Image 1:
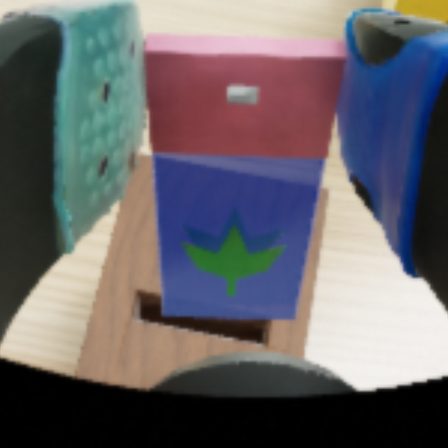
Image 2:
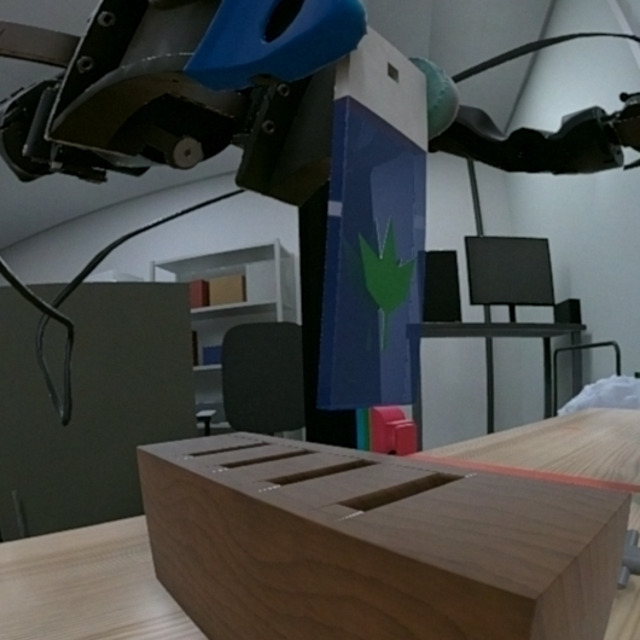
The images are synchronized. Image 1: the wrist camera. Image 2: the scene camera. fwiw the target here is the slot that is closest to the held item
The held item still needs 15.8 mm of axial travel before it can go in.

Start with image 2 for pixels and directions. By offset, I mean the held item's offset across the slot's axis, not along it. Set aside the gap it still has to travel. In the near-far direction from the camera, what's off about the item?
It's too near the camera.

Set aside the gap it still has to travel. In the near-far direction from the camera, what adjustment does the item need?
Move it farther from the camera.

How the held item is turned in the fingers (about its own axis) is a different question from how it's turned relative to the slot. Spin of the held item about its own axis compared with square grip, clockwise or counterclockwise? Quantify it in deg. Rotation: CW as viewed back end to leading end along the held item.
0°

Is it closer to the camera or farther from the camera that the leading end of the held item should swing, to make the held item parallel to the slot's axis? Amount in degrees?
1° closer

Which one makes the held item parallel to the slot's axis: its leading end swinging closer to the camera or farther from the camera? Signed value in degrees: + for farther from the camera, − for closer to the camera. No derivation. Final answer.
-1

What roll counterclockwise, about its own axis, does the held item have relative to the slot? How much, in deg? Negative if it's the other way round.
+9

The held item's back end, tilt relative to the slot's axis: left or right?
Right
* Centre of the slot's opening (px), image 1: (200, 318)
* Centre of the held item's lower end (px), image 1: (229, 311)
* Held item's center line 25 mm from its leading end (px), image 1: (233, 246)
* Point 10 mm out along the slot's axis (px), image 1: (202, 302)
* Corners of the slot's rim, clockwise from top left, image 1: (136, 291), (270, 317), (265, 345), (130, 319)
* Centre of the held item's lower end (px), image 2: (372, 406)
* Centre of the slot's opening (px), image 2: (407, 489)
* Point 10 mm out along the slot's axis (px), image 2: (407, 436)
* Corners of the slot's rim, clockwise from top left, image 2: (337, 503), (439, 472), (464, 476), (363, 511)
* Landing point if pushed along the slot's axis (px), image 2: (374, 492)
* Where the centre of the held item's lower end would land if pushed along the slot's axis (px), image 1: (224, 337)

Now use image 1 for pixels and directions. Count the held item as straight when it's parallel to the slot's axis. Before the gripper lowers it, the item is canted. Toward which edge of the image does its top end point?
Left
